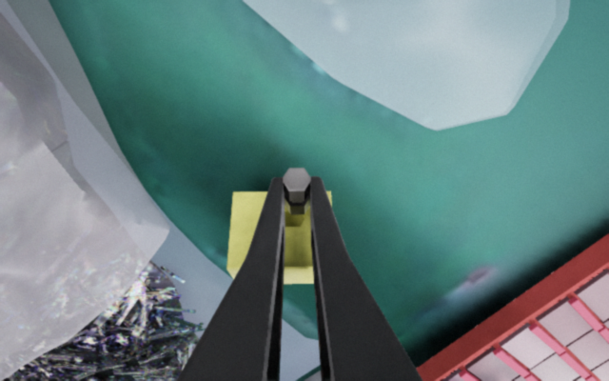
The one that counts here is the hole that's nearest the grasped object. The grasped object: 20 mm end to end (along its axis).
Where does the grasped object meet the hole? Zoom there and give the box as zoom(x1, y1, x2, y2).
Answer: zoom(250, 150, 350, 250)
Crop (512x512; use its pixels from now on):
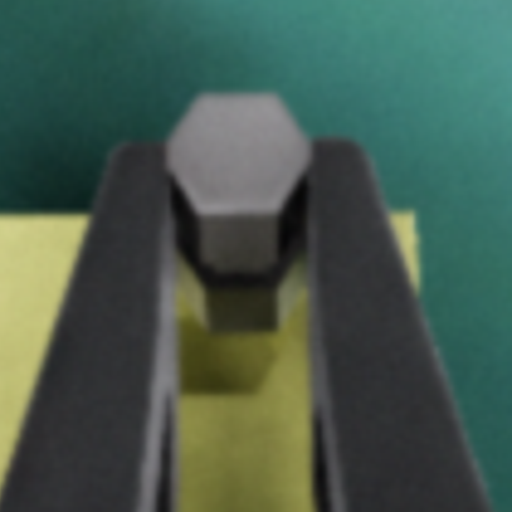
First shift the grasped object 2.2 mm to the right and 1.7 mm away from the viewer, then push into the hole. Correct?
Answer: No. That move goes the wrong way. Shift the grasped object 2.2 mm to the left and 1.7 mm away from the viewer. Then slide it straight in.
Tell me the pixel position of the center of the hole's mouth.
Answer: (214, 325)
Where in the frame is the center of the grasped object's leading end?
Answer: (242, 282)
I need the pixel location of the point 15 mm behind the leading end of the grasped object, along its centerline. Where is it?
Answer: (238, 185)
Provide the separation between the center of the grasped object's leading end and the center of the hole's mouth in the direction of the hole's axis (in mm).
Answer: 11.4
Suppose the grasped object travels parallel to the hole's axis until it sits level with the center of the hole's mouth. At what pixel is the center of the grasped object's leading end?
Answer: (242, 344)
